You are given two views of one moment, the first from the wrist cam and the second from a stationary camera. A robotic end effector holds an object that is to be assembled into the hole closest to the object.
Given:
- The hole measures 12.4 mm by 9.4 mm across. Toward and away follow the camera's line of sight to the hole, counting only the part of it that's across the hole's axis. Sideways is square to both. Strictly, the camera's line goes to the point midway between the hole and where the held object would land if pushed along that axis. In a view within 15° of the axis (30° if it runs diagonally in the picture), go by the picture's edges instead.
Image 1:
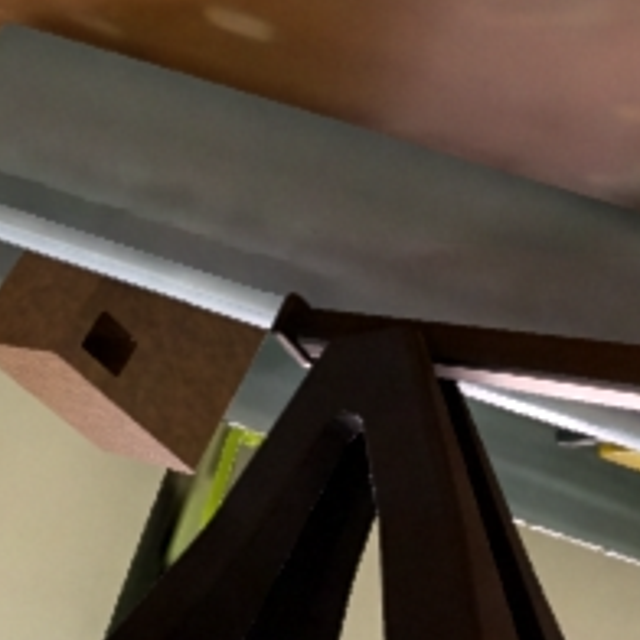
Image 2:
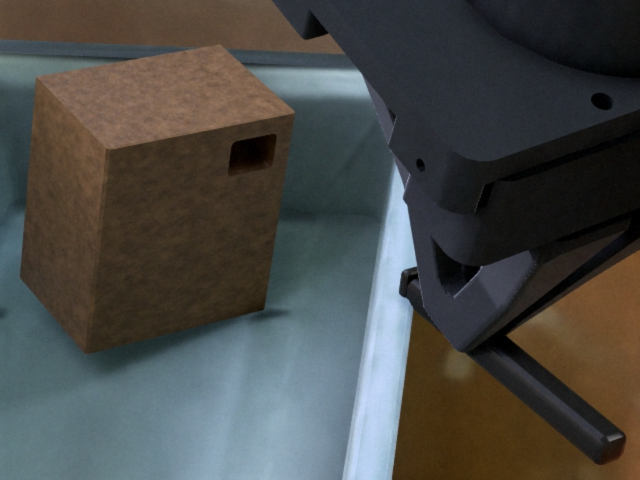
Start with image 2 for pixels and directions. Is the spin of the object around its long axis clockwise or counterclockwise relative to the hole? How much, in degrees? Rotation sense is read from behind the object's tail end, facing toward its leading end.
1 degree counterclockwise

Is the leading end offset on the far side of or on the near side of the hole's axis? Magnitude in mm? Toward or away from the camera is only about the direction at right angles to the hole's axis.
8.0 mm to the far side

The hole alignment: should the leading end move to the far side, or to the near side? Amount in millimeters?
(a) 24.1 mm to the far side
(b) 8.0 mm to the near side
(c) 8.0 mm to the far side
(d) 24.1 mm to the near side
b

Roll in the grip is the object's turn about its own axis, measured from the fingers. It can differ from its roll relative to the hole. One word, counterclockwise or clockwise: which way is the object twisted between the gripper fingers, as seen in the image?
clockwise

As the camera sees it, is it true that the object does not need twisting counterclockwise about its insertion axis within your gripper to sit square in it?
No

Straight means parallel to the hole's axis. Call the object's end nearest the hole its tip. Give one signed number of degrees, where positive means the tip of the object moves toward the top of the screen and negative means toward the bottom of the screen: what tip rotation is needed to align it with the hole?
2

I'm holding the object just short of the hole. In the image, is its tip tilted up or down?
Down
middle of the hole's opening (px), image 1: [110, 344]
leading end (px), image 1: [293, 329]
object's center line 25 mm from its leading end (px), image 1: [422, 346]
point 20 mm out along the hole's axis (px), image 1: [175, 352]
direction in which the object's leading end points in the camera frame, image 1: [-0.70, -0.06, 0.71]
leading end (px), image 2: [418, 278]
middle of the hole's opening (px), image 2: [252, 154]
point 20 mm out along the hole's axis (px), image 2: [298, 198]
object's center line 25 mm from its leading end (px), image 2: [487, 336]
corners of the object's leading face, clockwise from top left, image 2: [399, 268], [440, 257], [435, 288], [395, 299]
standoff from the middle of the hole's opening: 54.8 mm
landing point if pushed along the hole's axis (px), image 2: [284, 155]
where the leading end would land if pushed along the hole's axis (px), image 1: [87, 310]
